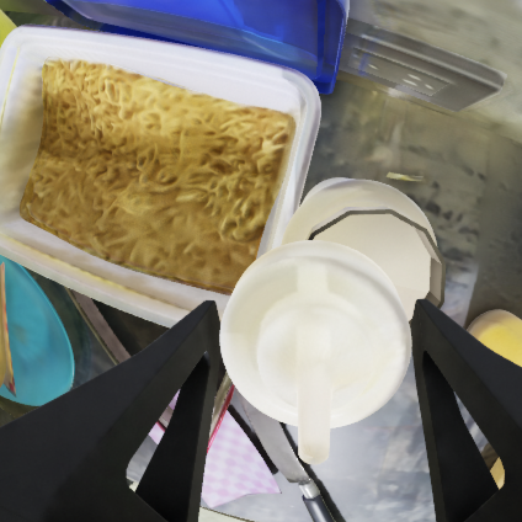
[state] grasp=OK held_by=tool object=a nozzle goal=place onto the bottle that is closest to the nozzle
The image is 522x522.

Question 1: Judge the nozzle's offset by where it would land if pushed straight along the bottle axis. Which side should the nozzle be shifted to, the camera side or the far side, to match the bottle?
The camera side, 8.0 mm.
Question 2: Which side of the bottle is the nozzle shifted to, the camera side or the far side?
The far side, 8.0 mm.
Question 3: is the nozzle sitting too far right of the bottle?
no
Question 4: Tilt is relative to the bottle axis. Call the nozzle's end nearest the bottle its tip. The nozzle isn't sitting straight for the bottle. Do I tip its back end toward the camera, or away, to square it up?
Toward
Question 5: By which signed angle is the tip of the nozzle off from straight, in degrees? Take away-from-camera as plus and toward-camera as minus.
-5°
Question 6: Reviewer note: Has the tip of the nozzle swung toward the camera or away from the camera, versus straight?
The tip has swung 5° toward the camera.
